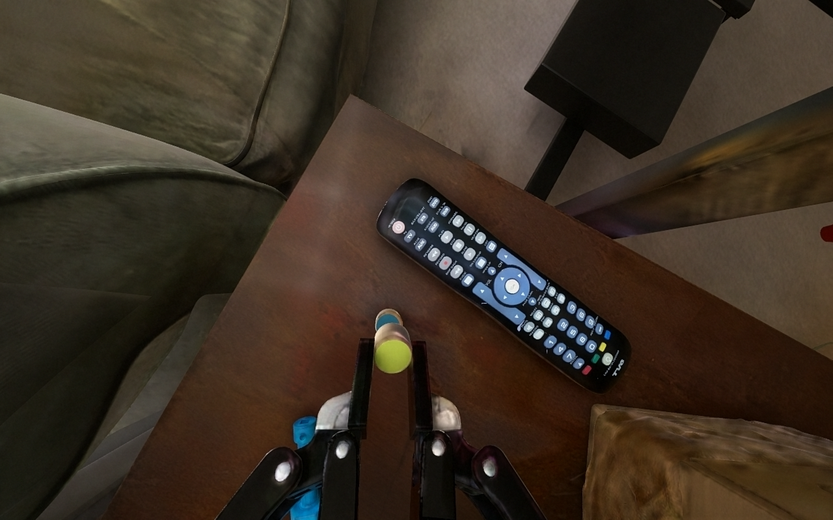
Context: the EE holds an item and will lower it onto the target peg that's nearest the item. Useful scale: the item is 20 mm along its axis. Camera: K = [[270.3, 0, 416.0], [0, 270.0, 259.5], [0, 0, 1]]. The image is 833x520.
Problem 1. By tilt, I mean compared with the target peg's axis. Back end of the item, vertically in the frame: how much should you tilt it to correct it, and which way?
11°, up
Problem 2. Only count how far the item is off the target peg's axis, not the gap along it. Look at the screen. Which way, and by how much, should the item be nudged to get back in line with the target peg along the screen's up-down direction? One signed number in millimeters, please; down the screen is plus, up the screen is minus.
-1.7 mm
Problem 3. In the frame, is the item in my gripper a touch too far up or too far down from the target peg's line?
down
